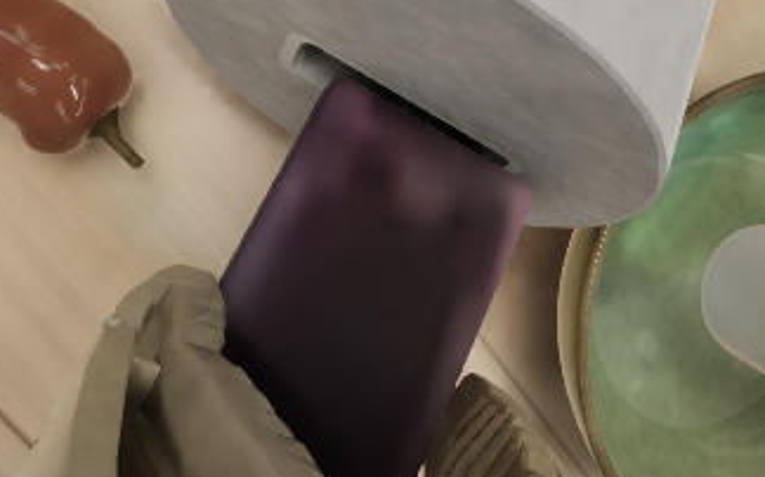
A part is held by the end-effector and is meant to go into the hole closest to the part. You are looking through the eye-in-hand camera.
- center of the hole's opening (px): (399, 114)
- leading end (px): (432, 136)
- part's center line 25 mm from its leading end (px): (392, 219)
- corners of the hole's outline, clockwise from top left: (303, 38), (514, 163), (476, 176), (287, 67)
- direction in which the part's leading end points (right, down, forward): [0.42, -0.87, 0.24]
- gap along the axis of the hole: 1.7 mm
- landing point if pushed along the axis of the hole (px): (434, 131)
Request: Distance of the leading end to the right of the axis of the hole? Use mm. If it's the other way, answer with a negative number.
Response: 10.5
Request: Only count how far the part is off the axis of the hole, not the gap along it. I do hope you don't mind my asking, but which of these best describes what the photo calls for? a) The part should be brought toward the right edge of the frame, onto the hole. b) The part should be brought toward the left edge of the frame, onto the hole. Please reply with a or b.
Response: b
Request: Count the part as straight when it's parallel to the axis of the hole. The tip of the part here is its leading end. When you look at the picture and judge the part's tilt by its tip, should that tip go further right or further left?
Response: The tip should go further left.
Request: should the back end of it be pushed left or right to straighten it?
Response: right
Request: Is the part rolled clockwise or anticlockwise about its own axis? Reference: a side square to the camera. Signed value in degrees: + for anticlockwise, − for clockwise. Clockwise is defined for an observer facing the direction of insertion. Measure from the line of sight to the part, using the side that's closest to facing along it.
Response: -16.0
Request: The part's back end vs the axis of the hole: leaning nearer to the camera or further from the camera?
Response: further
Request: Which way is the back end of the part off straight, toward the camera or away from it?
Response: Away from the camera, by 6.0°.
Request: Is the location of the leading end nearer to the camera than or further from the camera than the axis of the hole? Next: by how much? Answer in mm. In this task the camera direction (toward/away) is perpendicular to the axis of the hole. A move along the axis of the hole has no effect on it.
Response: 0.0 mm
